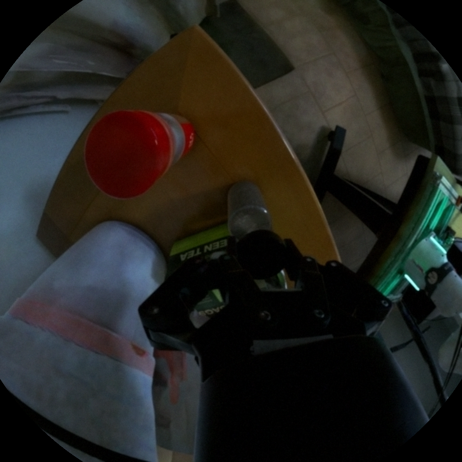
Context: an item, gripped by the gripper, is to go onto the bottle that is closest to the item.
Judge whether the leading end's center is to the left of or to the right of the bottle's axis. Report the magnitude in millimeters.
right, 4 mm
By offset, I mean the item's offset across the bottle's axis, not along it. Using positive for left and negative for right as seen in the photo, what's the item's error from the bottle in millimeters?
-4 mm
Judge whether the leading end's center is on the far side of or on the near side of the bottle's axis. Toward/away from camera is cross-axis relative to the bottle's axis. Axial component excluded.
far side
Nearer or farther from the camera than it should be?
farther
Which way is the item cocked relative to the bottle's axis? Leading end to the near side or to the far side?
far side
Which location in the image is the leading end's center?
(260, 252)
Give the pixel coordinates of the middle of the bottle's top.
(250, 227)
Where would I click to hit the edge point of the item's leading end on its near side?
(255, 230)
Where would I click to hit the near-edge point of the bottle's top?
(246, 210)
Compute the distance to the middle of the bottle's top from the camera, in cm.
17.9 cm
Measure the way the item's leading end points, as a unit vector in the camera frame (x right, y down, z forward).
[0.01, -0.49, 0.87]
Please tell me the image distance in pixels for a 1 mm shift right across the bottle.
1.1
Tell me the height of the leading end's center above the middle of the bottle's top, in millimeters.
25 mm
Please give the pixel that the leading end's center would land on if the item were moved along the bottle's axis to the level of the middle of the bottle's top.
(256, 236)
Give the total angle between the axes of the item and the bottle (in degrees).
3.9°
